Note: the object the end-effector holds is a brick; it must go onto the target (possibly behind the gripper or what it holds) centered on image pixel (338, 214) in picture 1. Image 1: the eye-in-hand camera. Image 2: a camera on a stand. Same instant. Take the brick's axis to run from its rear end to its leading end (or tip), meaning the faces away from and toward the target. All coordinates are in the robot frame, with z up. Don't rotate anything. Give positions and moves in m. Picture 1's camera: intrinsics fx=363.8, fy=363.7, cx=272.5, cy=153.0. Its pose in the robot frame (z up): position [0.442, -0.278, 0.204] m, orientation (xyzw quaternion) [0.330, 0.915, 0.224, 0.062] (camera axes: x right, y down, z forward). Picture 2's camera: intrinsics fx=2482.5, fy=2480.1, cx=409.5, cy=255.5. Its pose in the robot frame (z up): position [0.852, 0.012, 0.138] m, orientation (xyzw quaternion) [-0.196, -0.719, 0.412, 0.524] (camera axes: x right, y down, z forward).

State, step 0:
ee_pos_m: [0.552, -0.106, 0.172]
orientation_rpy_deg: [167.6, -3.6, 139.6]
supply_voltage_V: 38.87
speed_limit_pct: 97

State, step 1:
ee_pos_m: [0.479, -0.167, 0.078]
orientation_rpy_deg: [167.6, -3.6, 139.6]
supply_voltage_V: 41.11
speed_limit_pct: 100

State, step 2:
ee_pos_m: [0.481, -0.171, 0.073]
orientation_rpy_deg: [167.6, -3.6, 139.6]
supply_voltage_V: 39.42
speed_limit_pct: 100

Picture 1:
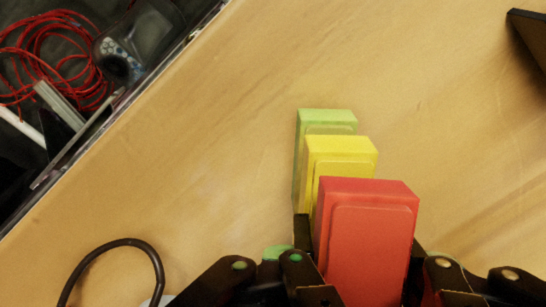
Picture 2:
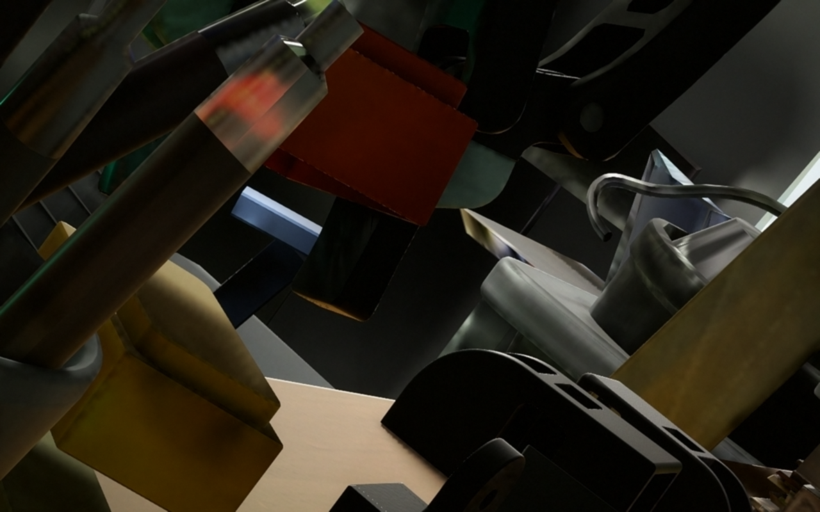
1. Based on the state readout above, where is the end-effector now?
[0.481, -0.171, 0.073]
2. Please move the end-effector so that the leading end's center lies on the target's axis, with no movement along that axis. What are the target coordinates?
[0.483, -0.168, 0.073]
